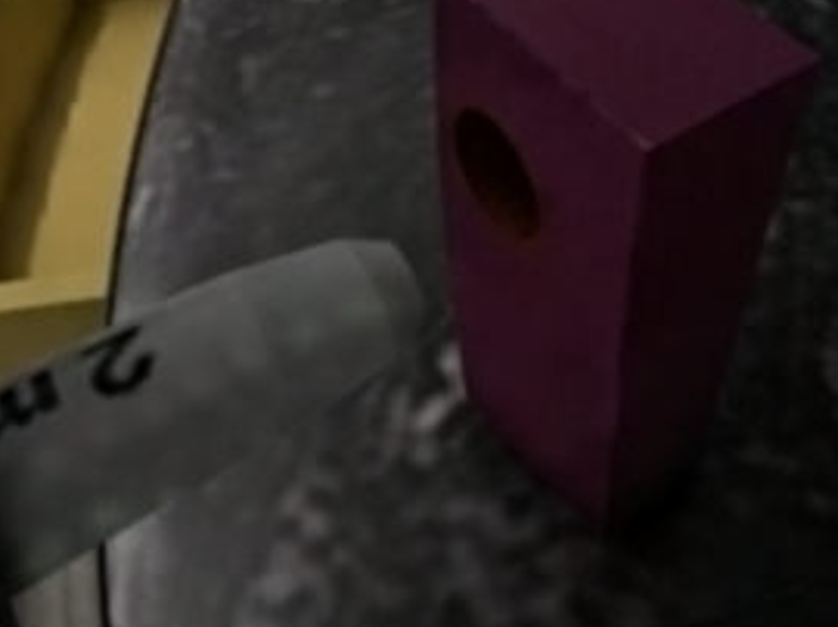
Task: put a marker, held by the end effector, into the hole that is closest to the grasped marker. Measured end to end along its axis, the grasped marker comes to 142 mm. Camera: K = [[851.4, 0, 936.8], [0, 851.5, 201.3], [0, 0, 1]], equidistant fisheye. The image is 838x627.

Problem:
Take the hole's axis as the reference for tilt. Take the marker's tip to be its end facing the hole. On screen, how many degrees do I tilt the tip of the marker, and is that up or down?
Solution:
4.9°, up
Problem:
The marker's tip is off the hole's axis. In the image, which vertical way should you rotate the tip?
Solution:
Up
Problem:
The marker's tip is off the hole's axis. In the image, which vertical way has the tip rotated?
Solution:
Down
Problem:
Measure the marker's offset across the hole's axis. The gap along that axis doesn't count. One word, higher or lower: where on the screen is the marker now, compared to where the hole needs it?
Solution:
lower
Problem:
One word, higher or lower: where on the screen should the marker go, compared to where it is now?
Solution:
higher
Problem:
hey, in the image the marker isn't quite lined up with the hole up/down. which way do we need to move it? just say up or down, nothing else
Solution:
up
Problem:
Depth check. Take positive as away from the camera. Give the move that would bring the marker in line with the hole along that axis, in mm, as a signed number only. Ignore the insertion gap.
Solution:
+13
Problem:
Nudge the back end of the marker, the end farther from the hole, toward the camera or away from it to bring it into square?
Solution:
Away from it
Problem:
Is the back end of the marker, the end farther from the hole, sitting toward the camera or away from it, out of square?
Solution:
Toward the camera
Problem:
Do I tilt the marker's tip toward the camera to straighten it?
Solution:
Yes.
